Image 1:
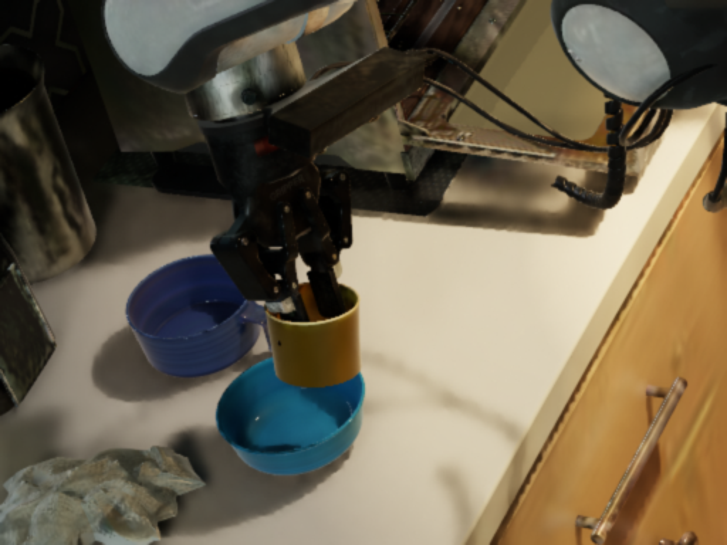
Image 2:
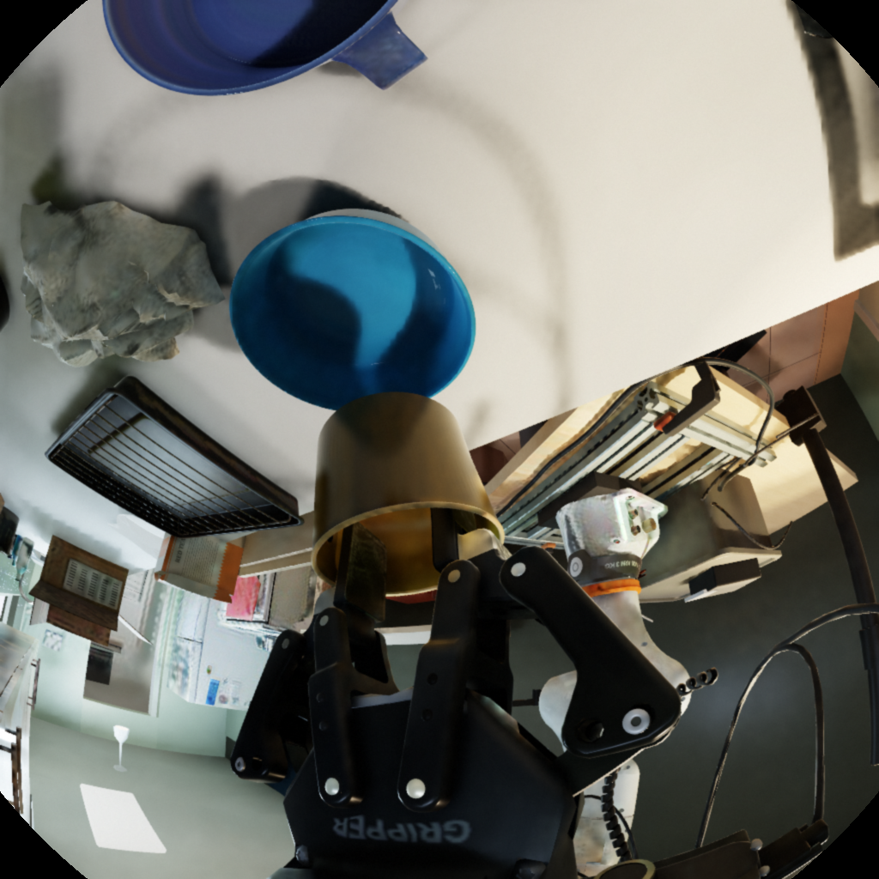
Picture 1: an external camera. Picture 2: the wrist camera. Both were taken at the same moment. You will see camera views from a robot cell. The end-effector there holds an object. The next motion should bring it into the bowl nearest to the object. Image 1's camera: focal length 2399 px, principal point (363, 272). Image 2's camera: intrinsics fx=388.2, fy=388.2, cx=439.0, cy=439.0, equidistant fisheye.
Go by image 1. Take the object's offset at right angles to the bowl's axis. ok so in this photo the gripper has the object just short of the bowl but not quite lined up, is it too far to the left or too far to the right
too far to the right
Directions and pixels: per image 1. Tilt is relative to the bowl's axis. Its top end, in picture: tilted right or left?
right
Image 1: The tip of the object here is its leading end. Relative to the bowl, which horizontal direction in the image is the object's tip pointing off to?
Left
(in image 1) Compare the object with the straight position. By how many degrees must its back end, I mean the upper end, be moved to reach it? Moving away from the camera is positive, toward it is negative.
-11°
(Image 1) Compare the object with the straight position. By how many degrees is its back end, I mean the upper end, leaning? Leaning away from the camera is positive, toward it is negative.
+11°
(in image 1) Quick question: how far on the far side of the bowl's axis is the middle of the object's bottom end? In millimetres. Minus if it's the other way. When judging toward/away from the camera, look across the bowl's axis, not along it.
-24.3
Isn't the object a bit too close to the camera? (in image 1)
Yes
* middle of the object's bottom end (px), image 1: (318, 368)
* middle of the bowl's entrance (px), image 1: (289, 400)
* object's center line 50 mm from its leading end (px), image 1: (311, 308)
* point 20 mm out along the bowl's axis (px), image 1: (283, 381)
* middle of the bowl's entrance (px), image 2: (347, 335)
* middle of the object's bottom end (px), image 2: (390, 447)
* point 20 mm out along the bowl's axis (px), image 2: (338, 365)
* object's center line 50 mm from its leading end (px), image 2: (406, 546)
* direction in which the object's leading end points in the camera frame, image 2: [-0.20, -0.72, 0.67]
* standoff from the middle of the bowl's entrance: 41.2 mm
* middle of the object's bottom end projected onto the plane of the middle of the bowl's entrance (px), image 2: (397, 380)
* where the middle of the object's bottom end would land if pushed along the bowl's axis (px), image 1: (331, 408)
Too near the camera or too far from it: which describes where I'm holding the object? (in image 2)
Too far from it.
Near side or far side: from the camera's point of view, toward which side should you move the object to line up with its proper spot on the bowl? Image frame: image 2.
Near side
